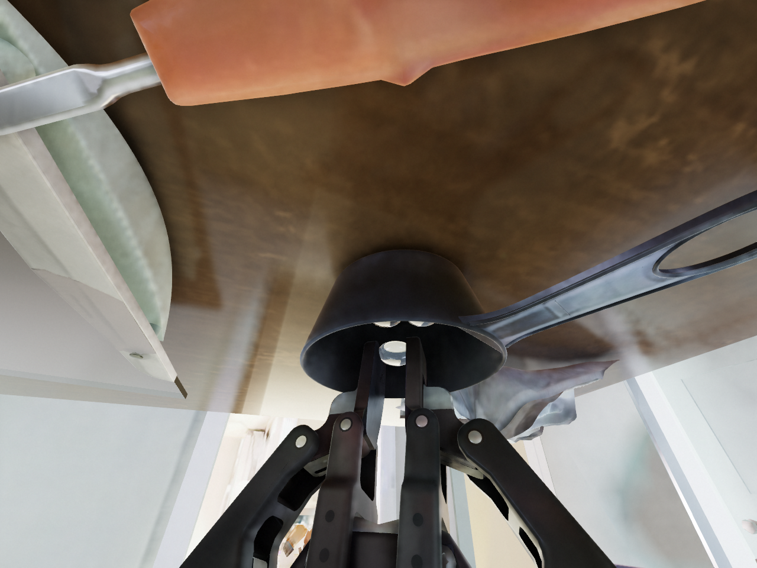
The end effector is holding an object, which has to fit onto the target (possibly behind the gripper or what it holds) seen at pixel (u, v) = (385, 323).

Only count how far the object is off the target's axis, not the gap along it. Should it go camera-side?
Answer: Yes.
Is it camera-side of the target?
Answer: No.
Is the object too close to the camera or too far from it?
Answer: Too far
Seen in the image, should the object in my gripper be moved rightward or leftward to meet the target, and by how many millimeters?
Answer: Leftward, 5 mm
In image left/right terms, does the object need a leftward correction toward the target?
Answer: Yes
